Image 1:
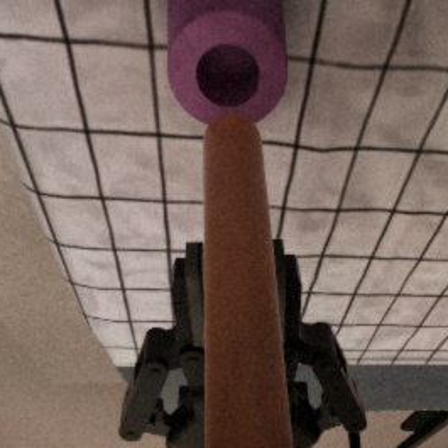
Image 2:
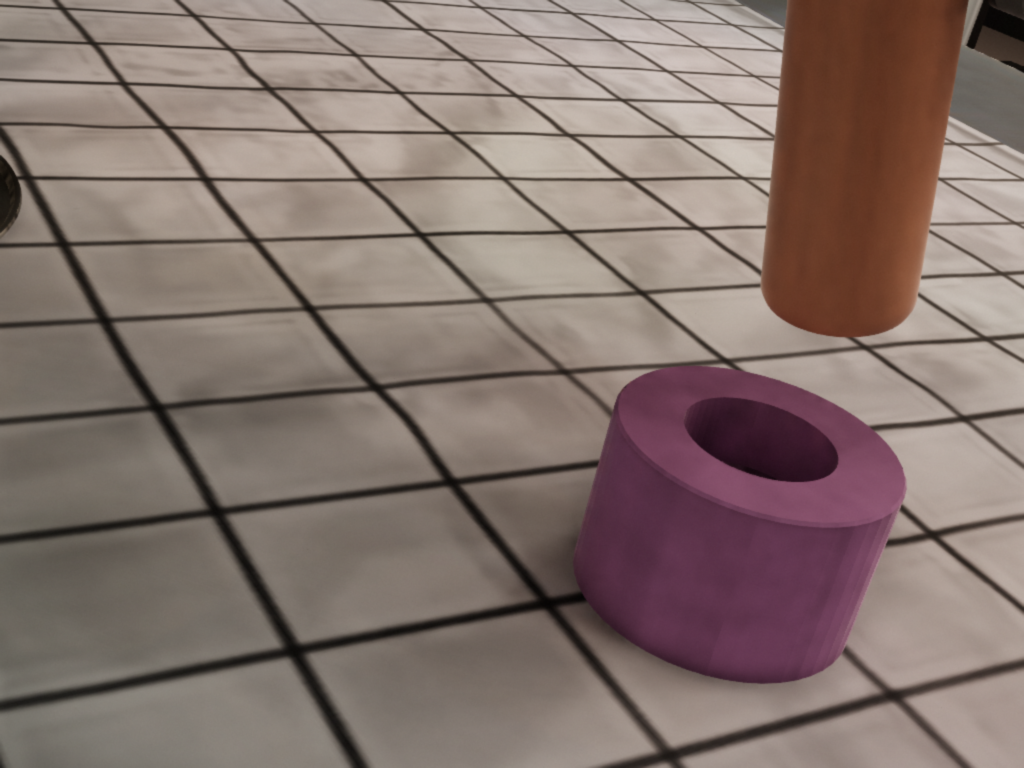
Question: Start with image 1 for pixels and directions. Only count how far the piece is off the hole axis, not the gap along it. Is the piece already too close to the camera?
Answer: No

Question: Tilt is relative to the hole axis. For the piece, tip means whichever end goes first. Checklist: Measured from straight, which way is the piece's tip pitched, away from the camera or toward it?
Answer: The tip is pitched 15° away from the camera.

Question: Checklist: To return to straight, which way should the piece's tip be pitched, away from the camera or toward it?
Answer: The tip should be pitched 15° toward the camera.

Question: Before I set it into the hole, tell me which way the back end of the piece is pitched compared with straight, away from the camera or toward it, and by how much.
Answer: Toward the camera by 15°

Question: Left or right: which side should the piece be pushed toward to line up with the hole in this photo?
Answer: left

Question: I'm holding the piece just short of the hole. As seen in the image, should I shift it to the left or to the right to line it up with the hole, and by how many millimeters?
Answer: To the left, 0.8 mm
